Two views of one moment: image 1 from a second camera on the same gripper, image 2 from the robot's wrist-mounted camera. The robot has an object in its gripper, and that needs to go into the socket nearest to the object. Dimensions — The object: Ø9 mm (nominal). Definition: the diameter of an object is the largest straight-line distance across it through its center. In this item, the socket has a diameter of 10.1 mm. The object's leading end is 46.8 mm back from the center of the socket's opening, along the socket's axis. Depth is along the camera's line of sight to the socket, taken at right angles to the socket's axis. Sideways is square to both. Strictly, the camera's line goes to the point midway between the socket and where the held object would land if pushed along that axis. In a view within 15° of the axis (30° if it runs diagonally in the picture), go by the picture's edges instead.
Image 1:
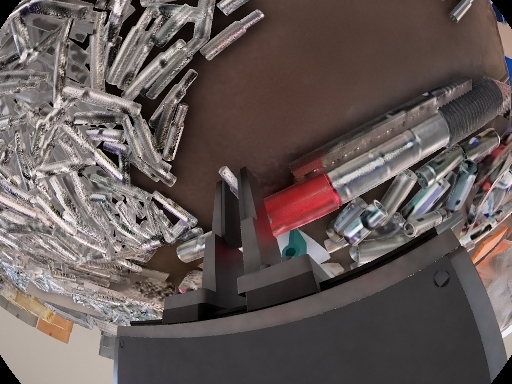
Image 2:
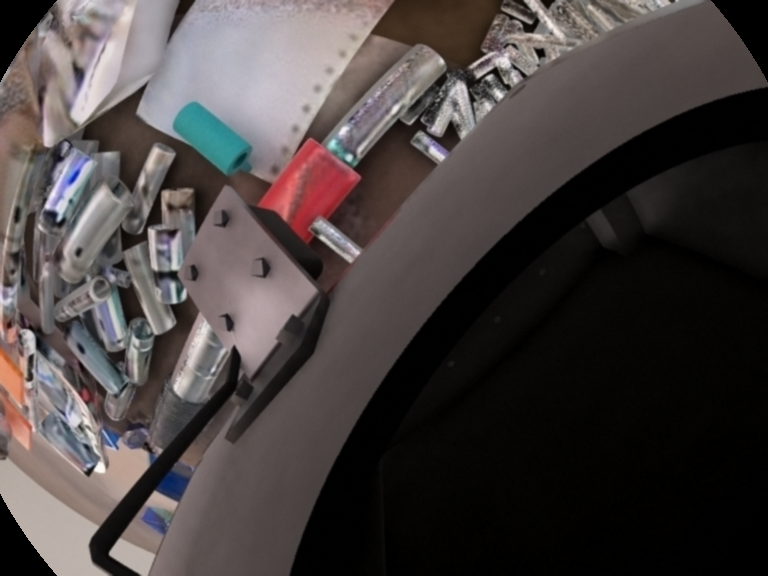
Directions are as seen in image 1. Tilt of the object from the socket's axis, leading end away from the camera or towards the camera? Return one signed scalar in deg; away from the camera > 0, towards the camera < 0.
-1

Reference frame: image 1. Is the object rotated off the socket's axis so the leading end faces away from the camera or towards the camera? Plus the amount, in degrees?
1° towards

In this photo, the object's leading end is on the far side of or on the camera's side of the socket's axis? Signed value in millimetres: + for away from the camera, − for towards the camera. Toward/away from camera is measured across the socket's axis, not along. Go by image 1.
1.8

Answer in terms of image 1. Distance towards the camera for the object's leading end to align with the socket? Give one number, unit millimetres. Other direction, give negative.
1.8
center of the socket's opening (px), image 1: [290, 252]
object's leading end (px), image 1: [267, 222]
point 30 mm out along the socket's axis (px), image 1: [276, 236]
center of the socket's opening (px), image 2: [239, 160]
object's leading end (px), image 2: [313, 222]
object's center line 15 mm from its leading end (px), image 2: [337, 241]
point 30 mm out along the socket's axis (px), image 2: [286, 199]
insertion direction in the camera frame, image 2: [-0.73, -0.60, -0.33]
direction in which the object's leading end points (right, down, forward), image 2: [-0.73, -0.58, -0.35]
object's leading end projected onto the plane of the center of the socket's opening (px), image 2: [240, 161]
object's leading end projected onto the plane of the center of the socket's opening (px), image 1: [290, 250]
